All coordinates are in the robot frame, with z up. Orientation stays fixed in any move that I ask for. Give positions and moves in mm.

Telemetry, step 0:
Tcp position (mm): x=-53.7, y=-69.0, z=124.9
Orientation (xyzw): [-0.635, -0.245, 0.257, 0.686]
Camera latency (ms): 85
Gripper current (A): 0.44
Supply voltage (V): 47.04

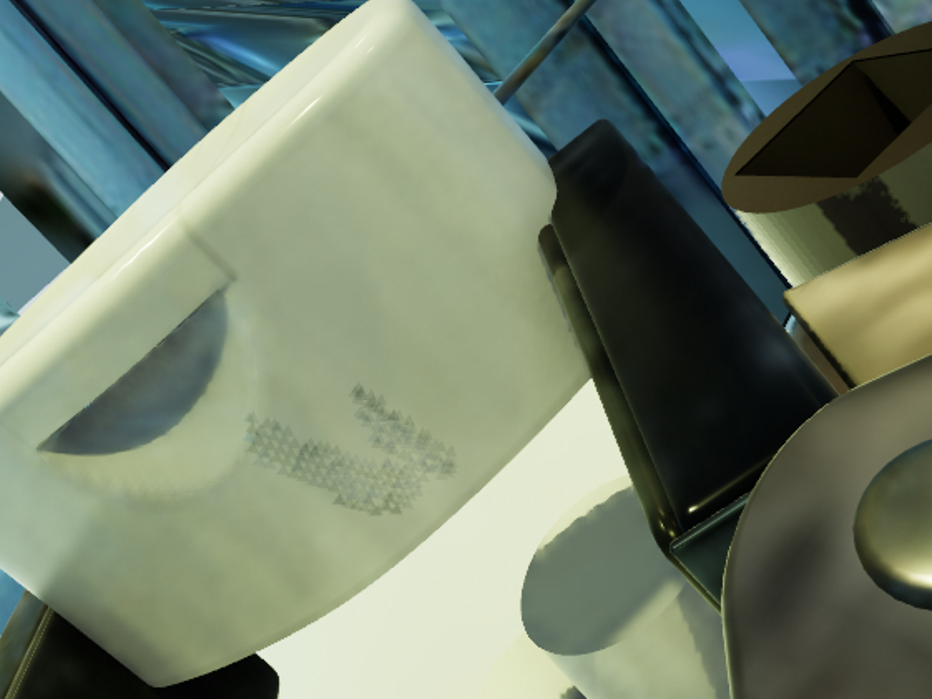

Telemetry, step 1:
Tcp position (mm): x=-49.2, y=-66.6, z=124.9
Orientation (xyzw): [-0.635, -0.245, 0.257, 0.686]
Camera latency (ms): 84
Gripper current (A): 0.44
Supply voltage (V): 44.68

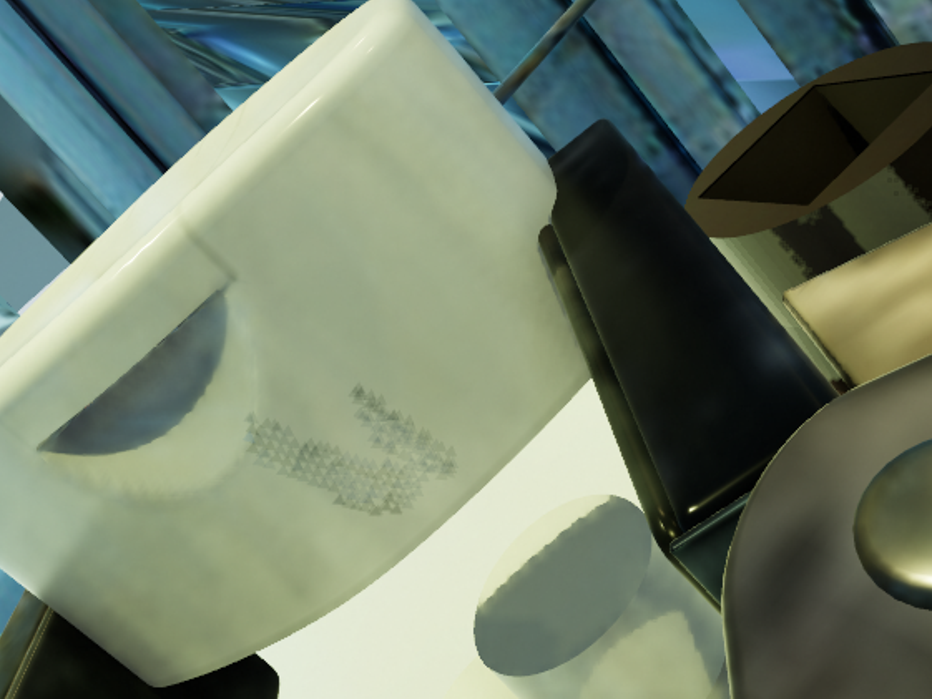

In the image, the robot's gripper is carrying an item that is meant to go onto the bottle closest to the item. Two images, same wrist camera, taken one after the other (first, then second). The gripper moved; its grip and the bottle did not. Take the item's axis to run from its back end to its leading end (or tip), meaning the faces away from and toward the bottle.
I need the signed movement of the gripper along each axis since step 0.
x=4.5, y=2.4, z=0.0
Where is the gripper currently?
x=-49.2, y=-66.6, z=124.9
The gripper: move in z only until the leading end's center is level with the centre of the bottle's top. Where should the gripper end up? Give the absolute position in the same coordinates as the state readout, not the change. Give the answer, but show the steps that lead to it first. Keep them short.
Now at x=-49.2, y=-66.6, z=124.9
Move by x=0.0, y=0.0, z=-21.6
x: -49.2 + 0.0 = -49.2
y: -66.6 + 0.0 = -66.6
z: 124.9 - 21.6 = 103.3
Final answer: x=-49.2, y=-66.6, z=103.3
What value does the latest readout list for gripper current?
0.44 A
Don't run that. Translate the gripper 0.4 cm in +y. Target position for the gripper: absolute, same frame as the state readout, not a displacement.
x=-49.2, y=-62.6, z=124.9
